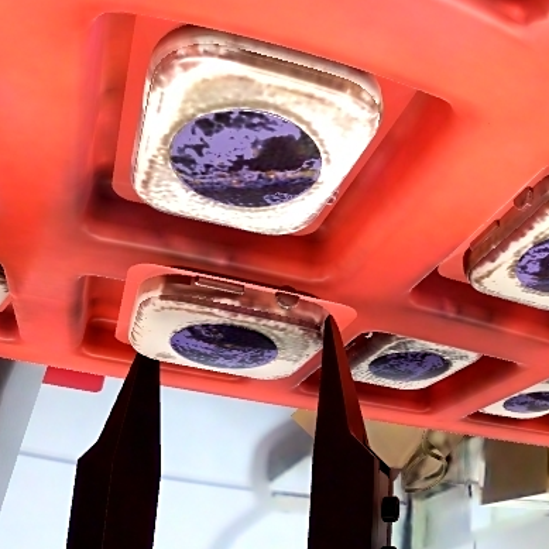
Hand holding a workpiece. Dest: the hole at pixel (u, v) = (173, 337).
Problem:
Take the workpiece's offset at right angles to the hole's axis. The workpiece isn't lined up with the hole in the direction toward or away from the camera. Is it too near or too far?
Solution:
Too near

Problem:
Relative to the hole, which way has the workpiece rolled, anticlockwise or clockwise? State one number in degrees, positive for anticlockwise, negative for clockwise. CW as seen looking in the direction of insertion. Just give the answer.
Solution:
-0.6

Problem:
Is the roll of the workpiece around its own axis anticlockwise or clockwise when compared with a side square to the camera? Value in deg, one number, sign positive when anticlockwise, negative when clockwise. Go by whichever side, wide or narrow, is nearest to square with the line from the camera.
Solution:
-12.5

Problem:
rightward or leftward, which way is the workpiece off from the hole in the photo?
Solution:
rightward

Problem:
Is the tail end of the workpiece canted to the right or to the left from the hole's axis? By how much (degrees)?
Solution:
left, 0.5 degrees

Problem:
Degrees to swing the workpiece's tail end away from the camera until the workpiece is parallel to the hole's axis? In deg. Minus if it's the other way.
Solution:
1.6
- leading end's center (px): (227, 311)
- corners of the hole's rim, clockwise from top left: (73, 273), (305, 315), (242, 382), (74, 353)
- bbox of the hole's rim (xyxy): [73, 273, 305, 382]
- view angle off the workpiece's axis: 63.0 degrees
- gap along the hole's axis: 1.4 mm
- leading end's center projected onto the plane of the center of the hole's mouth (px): (228, 306)
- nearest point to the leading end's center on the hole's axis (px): (173, 341)
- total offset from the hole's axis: 27.4 mm
